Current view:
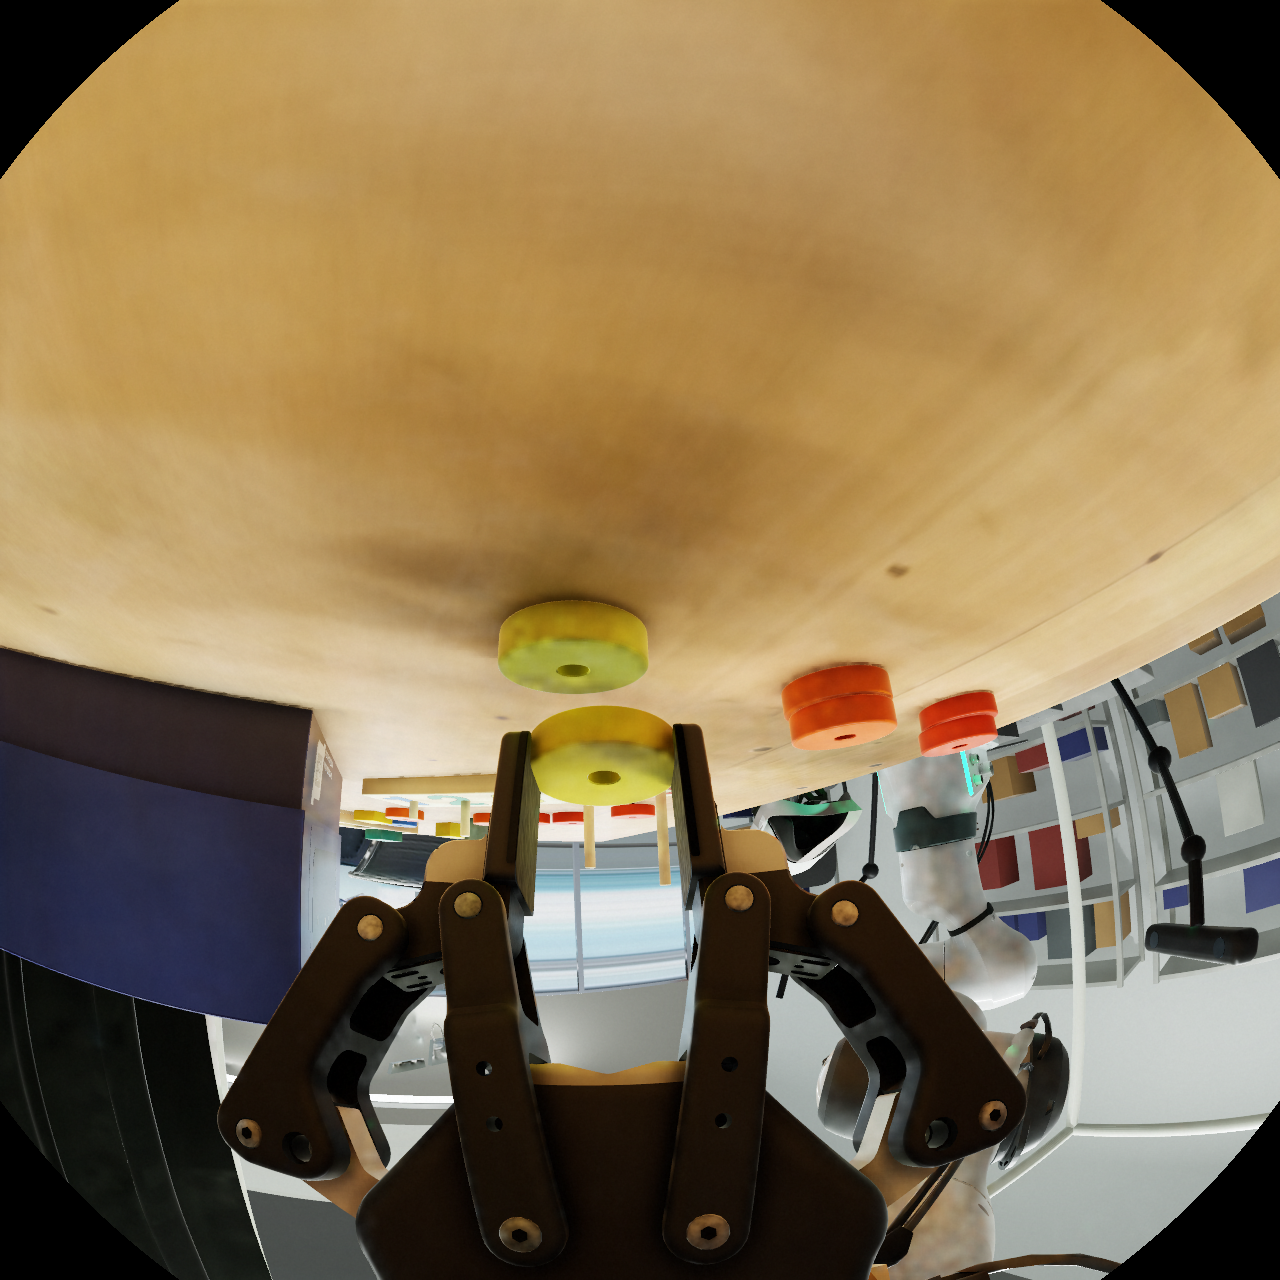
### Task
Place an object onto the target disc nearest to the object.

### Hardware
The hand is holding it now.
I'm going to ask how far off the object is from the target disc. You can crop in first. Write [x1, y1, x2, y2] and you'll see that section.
[380, 540, 750, 910]
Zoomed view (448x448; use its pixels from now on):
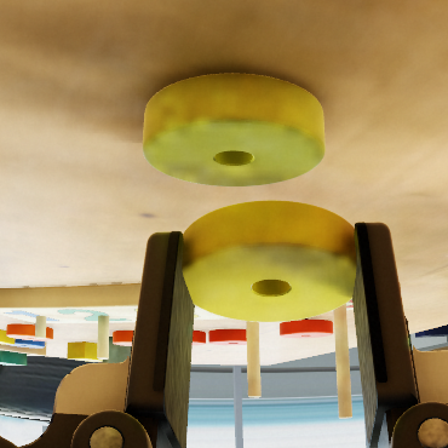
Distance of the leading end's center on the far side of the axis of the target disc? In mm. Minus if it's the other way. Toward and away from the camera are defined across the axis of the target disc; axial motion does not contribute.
+10.6
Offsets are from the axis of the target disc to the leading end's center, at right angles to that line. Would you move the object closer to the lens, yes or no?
Yes
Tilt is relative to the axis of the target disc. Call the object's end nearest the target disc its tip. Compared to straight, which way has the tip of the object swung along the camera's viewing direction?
Away from the camera
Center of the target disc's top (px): [233, 158]
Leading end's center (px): [270, 247]
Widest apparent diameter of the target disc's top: 183 px
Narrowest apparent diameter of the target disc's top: 68 px
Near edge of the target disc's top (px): [230, 119]
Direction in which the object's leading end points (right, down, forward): [-0.06, -0.77, 0.64]
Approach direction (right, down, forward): [-0.04, -0.91, 0.41]
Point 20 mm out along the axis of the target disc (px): [234, 259]
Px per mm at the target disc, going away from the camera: 1.9
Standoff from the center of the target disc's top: 15.2 mm
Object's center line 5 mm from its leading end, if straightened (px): [270, 271]
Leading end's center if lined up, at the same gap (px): [233, 234]
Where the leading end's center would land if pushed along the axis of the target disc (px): [268, 176]
